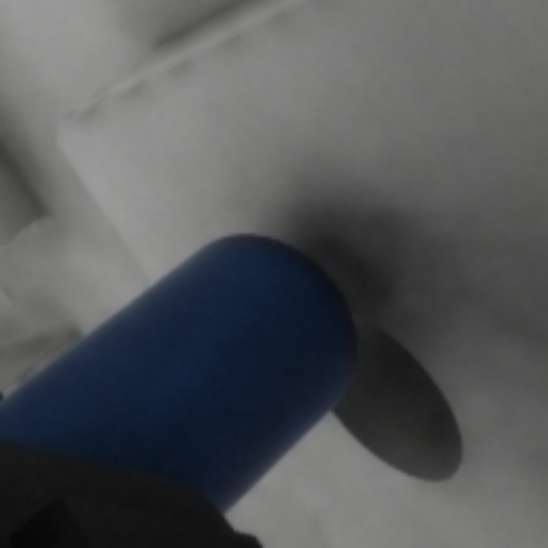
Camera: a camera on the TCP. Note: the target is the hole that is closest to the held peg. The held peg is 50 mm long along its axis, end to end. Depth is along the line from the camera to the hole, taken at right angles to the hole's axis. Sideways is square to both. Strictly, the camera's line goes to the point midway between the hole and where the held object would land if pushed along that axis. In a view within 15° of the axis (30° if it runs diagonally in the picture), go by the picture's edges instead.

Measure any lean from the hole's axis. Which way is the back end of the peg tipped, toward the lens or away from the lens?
Toward the lens

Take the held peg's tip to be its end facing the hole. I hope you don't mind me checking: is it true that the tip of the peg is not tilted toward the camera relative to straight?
Yes

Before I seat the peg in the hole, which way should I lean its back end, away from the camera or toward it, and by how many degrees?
Away from the camera, by 27 degrees.

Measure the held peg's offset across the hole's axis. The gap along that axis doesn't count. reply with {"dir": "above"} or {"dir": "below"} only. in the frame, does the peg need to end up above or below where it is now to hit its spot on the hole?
{"dir": "below"}

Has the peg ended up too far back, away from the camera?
No

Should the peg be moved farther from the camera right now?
Yes

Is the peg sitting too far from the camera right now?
No
